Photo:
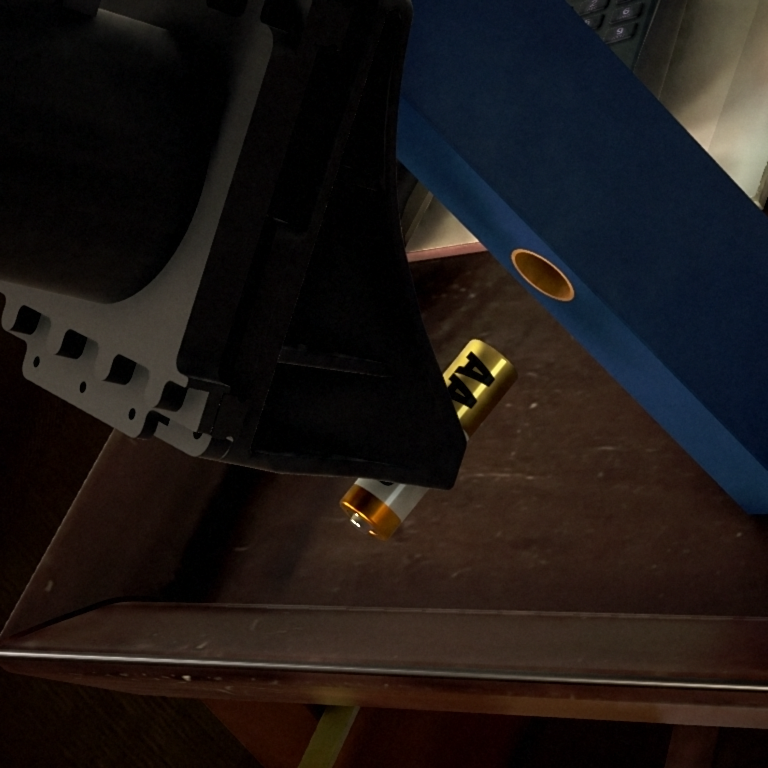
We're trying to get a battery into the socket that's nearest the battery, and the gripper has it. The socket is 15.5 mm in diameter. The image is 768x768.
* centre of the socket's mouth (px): [542, 275]
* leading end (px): [495, 357]
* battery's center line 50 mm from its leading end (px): [358, 526]
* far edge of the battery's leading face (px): [491, 363]
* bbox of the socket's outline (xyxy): [515, 252, 570, 297]
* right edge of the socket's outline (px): [569, 295]
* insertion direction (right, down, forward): [0.59, -0.75, 0.32]
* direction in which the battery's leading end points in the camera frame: [0.62, -0.76, 0.20]
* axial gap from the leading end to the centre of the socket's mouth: 23.7 mm
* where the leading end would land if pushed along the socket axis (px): [554, 281]
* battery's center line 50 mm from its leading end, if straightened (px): [366, 525]
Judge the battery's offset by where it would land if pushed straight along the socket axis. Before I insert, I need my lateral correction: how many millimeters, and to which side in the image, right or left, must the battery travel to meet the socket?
3.0 mm, left
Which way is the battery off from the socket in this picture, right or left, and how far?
Right, 3.0 mm
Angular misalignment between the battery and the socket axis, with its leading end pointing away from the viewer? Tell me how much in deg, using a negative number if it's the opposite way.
-7.0
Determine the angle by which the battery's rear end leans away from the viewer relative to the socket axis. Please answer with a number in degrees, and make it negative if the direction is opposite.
7.0
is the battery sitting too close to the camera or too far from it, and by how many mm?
too close to the camera, 1.3 mm
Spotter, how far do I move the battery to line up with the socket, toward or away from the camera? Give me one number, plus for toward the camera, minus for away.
-1.3 mm
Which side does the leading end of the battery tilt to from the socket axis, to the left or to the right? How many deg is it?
right, 1.4°
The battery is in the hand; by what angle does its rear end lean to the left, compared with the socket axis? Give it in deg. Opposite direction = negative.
1.4
